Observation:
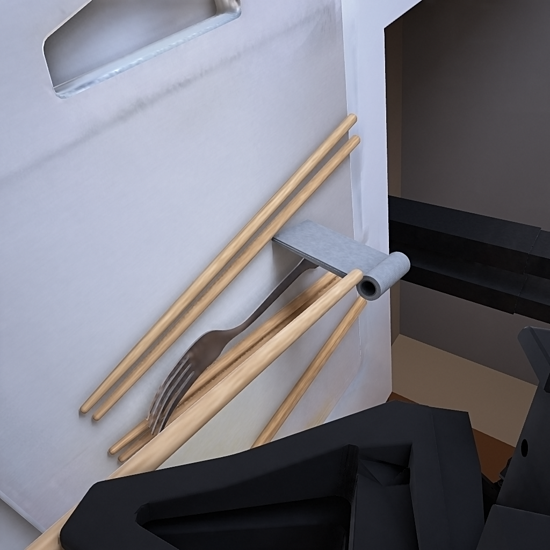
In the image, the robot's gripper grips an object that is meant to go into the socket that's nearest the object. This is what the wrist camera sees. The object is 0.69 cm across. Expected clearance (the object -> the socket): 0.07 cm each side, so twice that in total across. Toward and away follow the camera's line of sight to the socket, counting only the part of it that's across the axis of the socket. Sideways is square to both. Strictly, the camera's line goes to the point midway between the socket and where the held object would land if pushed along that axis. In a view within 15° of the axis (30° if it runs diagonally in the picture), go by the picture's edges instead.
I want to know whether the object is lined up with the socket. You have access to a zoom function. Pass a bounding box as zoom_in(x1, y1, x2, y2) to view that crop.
zoom_in(290, 230, 390, 330)
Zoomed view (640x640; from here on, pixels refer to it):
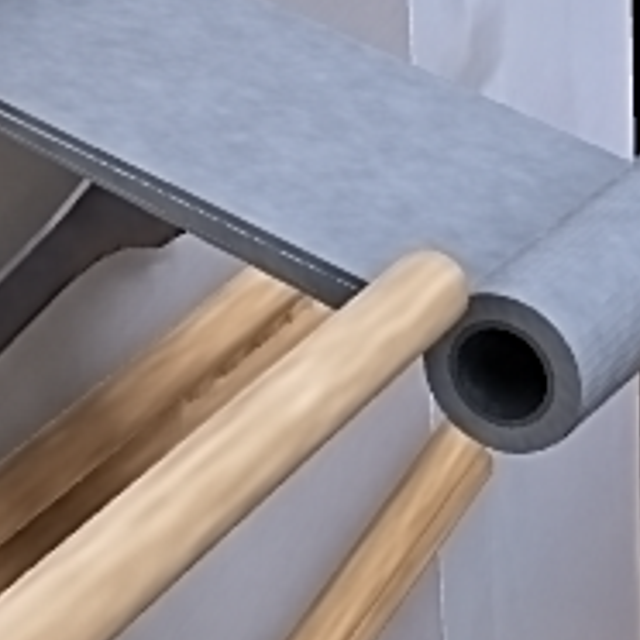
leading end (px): (434, 285)
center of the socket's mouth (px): (501, 374)
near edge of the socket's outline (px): (534, 349)
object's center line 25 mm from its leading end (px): (320, 385)
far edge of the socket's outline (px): (468, 398)
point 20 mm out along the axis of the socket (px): (384, 470)
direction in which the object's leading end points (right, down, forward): [0.49, -0.31, 0.81]
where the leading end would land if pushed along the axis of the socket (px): (440, 280)
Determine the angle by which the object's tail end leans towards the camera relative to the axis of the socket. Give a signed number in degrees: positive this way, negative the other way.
9
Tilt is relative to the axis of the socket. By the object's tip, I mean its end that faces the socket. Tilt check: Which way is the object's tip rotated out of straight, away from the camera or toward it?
The tip is rotated 9° away from the camera.
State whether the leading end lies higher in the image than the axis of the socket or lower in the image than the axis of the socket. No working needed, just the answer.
higher
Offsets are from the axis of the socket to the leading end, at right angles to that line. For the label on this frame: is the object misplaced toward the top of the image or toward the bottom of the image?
Top
